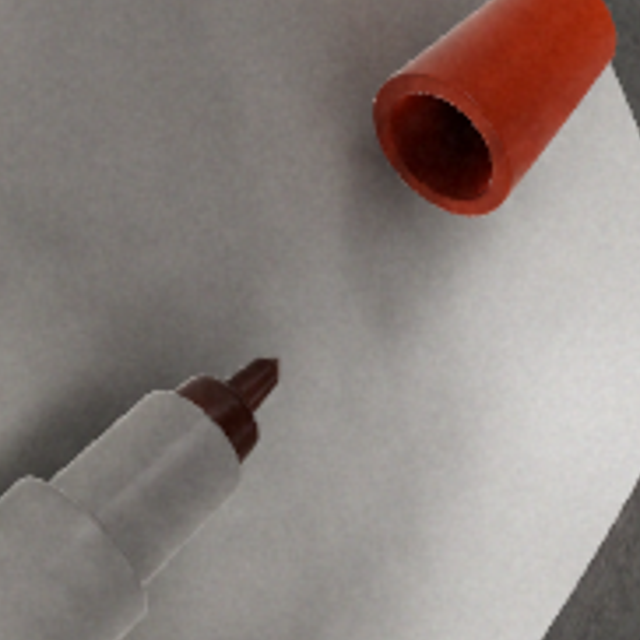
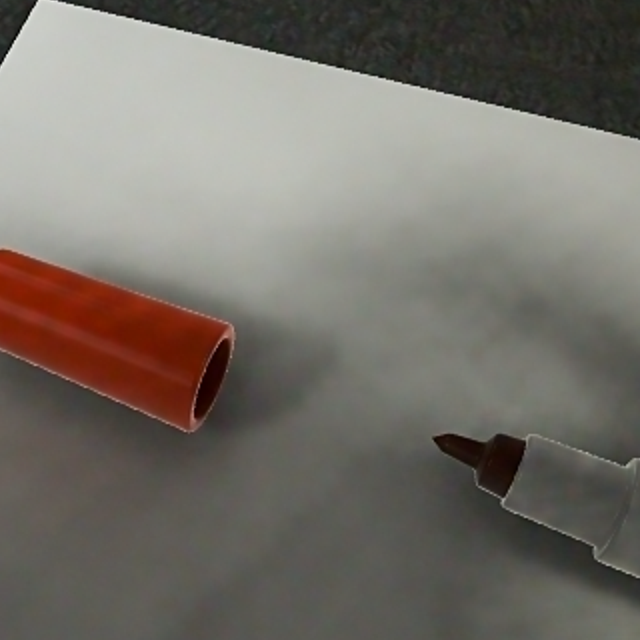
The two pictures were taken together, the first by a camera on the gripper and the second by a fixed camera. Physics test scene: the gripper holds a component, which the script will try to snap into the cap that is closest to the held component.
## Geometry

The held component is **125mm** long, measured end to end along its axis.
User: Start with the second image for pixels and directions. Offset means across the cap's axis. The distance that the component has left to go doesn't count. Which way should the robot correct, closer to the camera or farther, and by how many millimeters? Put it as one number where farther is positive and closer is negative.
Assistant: -2.9 mm
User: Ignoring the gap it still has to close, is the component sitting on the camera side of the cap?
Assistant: No
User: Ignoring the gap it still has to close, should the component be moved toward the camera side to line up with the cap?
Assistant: Yes
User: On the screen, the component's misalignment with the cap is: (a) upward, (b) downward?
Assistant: (a) upward
